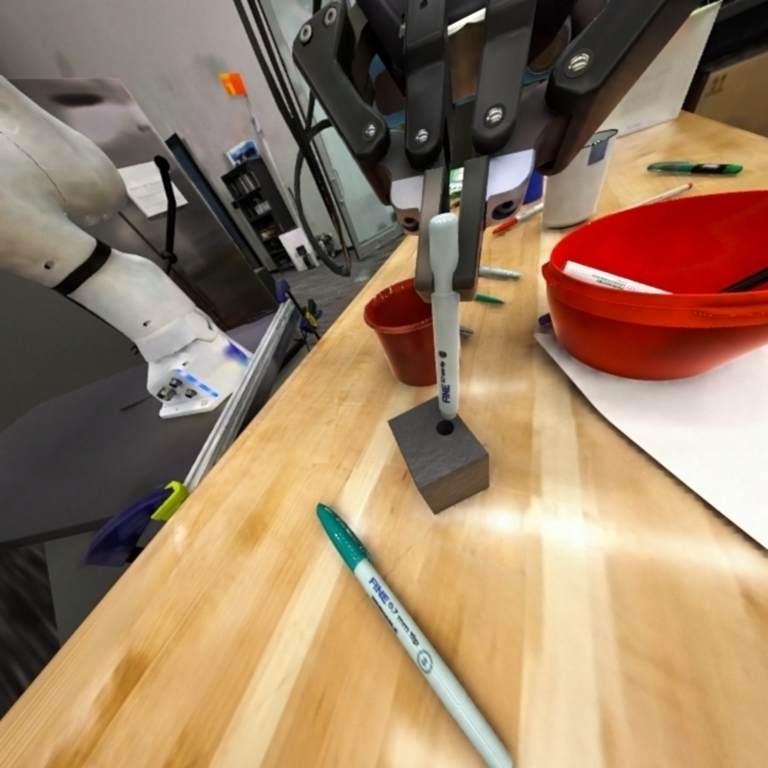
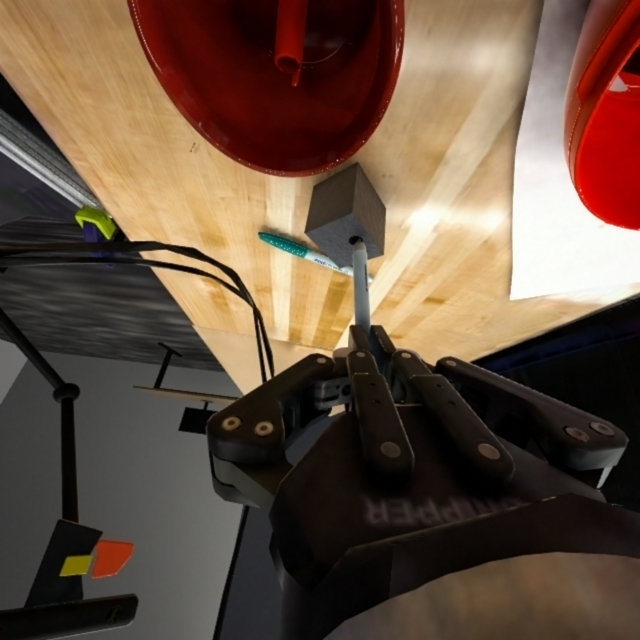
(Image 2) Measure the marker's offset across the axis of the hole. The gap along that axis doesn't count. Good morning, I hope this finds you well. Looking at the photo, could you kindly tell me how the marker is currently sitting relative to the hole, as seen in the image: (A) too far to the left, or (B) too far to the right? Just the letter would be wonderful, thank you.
B
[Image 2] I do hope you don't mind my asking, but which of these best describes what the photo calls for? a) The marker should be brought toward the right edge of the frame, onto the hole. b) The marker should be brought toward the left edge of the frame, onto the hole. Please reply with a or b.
b
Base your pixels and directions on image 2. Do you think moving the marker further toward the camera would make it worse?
Yes
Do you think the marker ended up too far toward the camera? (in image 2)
Yes
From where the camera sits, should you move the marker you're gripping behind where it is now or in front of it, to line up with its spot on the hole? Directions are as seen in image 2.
Behind
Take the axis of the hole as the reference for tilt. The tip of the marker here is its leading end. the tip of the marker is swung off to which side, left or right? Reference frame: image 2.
left
